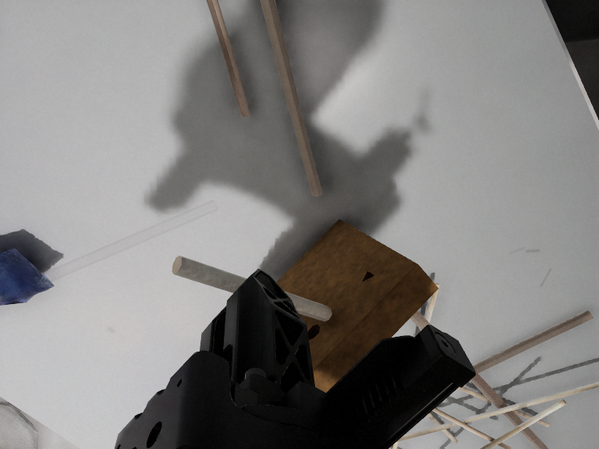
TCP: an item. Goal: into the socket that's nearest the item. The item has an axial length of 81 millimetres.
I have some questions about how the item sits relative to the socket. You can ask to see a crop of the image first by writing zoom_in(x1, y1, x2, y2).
zoom_in(260, 260, 380, 380)
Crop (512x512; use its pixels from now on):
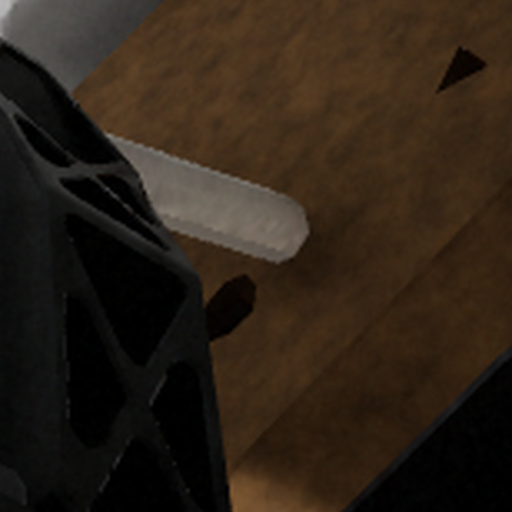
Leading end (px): [284, 230]
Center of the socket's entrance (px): [227, 307]
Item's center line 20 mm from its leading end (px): [155, 187]
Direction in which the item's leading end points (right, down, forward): [0.69, 0.33, 0.65]
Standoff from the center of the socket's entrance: 1.9 mm
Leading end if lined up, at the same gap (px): [216, 297]
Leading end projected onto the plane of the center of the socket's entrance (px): [295, 240]
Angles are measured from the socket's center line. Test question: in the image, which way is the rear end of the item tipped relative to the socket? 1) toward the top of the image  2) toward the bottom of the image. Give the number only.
2
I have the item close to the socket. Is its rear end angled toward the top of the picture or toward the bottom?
Bottom
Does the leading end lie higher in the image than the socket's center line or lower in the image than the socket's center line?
Higher
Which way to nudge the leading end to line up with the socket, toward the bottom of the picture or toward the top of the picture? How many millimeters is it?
Down, 10.2 mm
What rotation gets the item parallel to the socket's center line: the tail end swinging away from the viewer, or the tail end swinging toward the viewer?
Away
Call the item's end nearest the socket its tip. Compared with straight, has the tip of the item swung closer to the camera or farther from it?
farther
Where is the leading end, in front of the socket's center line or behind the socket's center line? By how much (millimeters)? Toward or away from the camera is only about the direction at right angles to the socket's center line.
In front, 0.9 mm
